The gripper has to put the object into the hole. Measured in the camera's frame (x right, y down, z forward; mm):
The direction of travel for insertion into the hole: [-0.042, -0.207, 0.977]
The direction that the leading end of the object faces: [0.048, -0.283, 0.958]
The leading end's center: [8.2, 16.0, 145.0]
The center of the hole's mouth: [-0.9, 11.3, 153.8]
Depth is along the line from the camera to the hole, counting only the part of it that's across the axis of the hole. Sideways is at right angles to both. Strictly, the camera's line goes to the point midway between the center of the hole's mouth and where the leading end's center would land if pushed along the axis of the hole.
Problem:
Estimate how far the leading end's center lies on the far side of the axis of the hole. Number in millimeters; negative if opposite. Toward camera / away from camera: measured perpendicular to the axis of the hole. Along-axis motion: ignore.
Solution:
4
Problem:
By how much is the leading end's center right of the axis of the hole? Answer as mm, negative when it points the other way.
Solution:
8
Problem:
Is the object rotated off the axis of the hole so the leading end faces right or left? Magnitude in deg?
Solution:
6 degrees right
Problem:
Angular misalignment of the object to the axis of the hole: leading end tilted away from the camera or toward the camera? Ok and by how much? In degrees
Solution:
3 degrees toward
